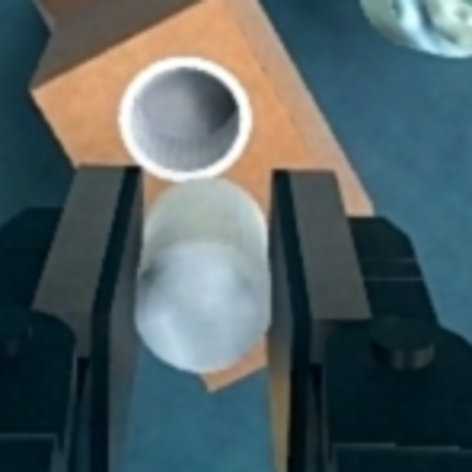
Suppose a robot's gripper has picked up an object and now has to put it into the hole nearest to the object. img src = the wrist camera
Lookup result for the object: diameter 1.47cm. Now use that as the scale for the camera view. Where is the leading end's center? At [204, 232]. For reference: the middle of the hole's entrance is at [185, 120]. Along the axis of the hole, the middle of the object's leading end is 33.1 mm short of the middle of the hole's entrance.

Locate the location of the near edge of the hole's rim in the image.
[188, 67]
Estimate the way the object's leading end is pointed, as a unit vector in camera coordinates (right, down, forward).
[0.00, -0.15, 0.99]
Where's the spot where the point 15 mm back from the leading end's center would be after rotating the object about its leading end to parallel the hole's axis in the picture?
[202, 292]
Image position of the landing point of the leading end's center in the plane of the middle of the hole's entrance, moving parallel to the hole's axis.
[208, 132]
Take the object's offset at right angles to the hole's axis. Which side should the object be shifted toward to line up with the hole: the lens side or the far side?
the lens side
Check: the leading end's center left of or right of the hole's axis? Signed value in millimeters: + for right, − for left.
3.4
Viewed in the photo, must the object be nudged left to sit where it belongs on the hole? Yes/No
Yes
